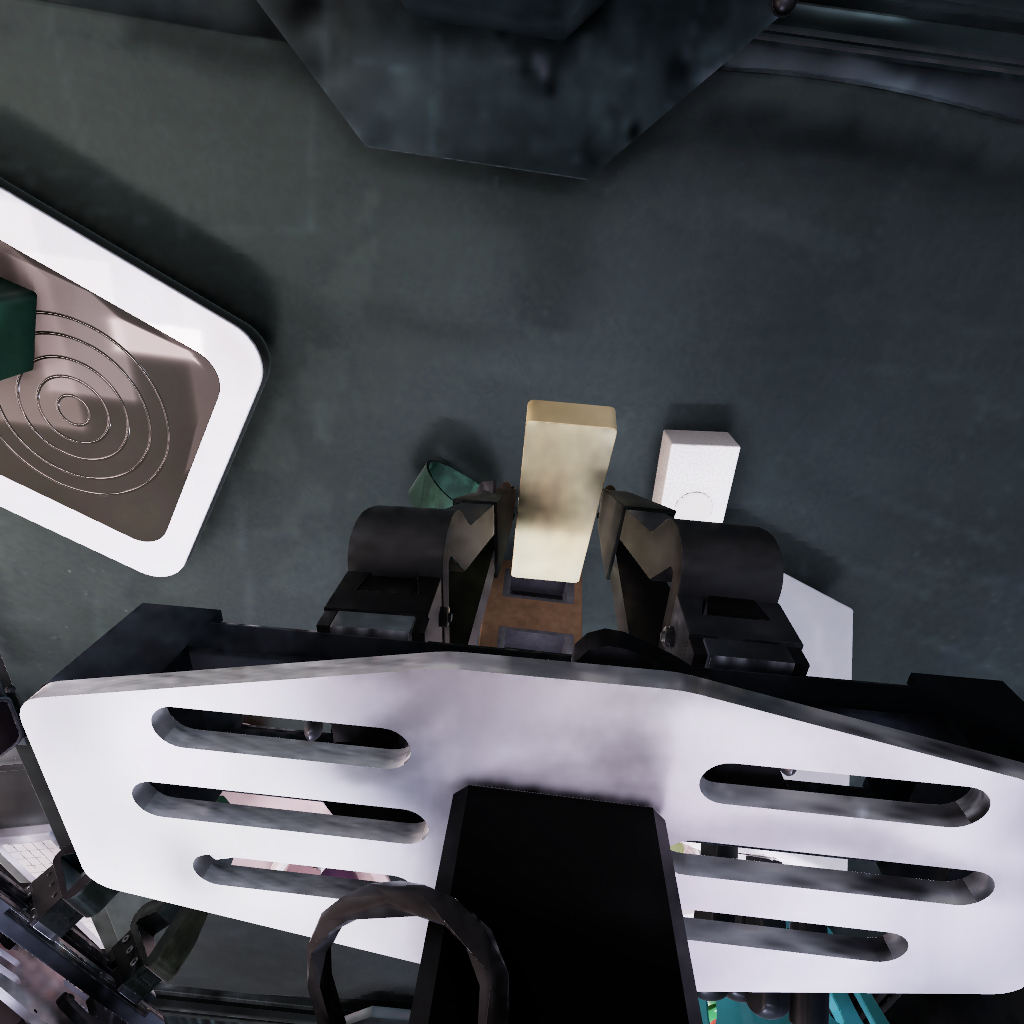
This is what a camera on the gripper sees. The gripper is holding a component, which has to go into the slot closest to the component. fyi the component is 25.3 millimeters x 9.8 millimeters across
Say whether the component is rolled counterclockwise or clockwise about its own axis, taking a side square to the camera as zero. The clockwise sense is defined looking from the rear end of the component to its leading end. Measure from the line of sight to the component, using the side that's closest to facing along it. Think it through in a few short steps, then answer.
Across its leading end, its midline runs from (512, 566) to (578, 572)
Square to the camera, that would run from (512, 563) to (578, 575)
So it's rolled about 6° counterclockwise
Answer: counterclockwise

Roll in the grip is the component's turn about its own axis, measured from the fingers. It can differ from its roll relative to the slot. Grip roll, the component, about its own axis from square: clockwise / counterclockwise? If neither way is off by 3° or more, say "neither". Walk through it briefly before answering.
Across its leading end, its midline runs from (512, 566) to (578, 572)
Square in the fingers, that would run from (512, 566) to (578, 573)
So it's rolled about 1° counterclockwise
Answer: neither

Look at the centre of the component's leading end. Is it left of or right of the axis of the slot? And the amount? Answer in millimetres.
left, 3.1 mm

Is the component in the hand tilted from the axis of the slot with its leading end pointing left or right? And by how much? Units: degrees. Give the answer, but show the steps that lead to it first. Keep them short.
Leading end at (545, 569)
50 mm back along its center line: (561, 476)
If it were straight, that would be at (565, 477)
The difference has a component of 4.0 px left
At about 3.21 px/mm, that's 4.0 / 3.21 = 1.2 mm
Its rear end leans asin(1.2 / 50) = 1° that way, so its leading end points right
Answer: right, 1°

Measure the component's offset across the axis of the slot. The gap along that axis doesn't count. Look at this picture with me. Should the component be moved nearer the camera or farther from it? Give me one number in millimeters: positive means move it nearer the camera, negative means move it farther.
-7.6 mm

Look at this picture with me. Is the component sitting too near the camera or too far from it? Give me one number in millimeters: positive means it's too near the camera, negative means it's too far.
+7.6 mm
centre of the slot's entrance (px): (535, 646)
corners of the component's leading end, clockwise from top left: (513, 556), (578, 562), (578, 583), (511, 577)
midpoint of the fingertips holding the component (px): (557, 503)
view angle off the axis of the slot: 29°
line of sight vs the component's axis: 36°
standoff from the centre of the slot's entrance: 73.3 mm
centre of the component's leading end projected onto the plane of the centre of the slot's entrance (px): (525, 658)
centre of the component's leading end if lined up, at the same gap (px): (556, 556)
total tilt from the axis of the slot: 1°
